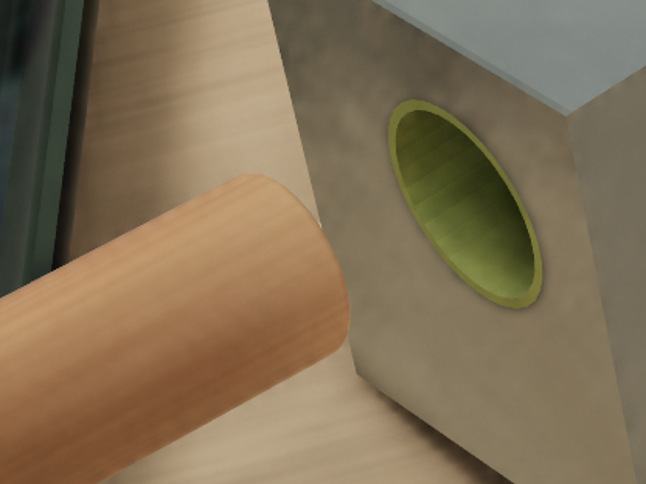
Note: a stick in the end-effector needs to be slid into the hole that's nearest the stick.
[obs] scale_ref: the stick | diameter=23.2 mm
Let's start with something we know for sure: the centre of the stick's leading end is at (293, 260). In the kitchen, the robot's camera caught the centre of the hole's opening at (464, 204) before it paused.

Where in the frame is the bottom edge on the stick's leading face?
(342, 348)
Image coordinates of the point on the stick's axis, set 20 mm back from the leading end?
(152, 335)
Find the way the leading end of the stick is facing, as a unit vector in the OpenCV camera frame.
[0.76, -0.41, 0.50]
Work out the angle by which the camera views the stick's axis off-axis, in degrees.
64
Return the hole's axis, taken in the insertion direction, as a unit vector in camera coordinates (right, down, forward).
[0.75, -0.48, 0.45]
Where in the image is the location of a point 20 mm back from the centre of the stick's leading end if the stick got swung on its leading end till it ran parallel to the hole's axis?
(154, 348)
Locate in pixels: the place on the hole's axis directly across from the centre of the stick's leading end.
(320, 296)
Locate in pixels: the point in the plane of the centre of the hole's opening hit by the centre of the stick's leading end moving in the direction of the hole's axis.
(437, 169)
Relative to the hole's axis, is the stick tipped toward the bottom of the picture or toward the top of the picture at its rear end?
Up
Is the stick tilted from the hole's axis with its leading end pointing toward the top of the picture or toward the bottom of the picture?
Down
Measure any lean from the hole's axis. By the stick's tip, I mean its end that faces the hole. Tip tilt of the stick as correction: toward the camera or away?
As correction, the tip should be tilted 3° toward the camera.
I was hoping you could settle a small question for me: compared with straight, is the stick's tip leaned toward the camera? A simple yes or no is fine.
No
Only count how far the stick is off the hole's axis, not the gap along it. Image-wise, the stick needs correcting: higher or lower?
Lower
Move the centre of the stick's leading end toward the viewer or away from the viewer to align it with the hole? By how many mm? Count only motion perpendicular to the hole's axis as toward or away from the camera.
1 mm toward
